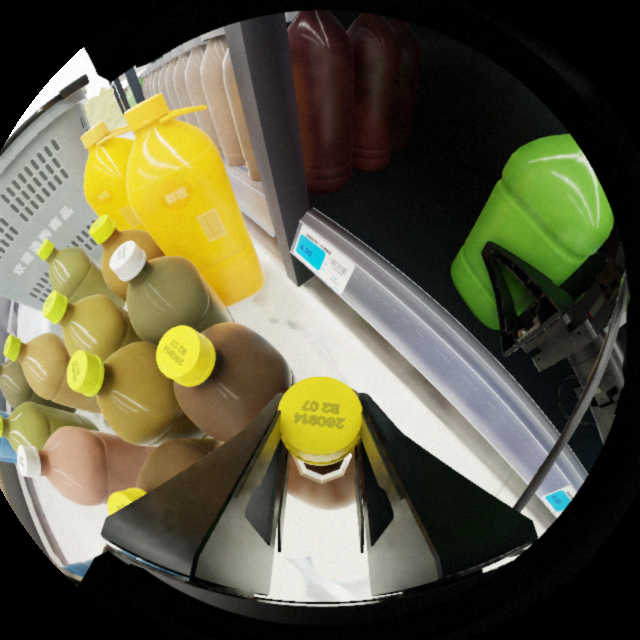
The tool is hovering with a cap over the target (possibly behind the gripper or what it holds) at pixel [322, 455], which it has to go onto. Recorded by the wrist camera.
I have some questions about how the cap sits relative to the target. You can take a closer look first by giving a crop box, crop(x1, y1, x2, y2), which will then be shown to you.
crop(210, 290, 430, 510)
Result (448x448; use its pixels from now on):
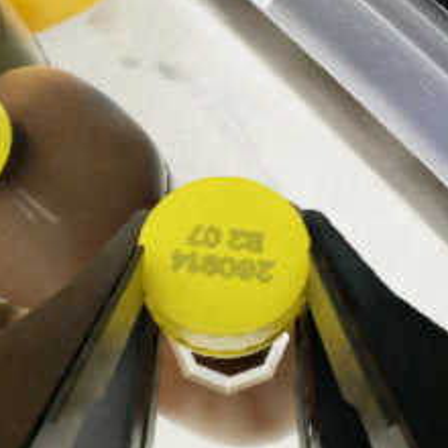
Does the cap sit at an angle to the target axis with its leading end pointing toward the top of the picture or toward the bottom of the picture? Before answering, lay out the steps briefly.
Leading end at [225, 279]
10 mm back along its center line: [224, 263]
If it were straight, that would be at [222, 278]
The difference has a component of 15.5 px toward the top of the picture
At about 5.51 px/mm, that's 15.5 / 5.51 = 2.8 mm
Its rear end leans asin(2.8 / 10) = 16° that way, so its leading end points toward the bottom of the picture
Answer: down
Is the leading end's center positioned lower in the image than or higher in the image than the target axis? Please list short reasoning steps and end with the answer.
Leading end at [225, 279], target at [228, 337]
Gap along the axis ≈ 8.3 mm
Pushed straight on, it lands at [226, 279]
Its miss has a component of 58.4 px toward the top of the picture
Scale that way ≈ 4.6 px/mm
Offset = 58.4 / 4.6 = 12.7 mm
Answer: higher
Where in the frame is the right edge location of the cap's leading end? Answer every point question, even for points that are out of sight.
[306, 277]
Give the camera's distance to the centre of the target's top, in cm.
11.1 cm
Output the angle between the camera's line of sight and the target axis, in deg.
7
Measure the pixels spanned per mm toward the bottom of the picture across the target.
4.6
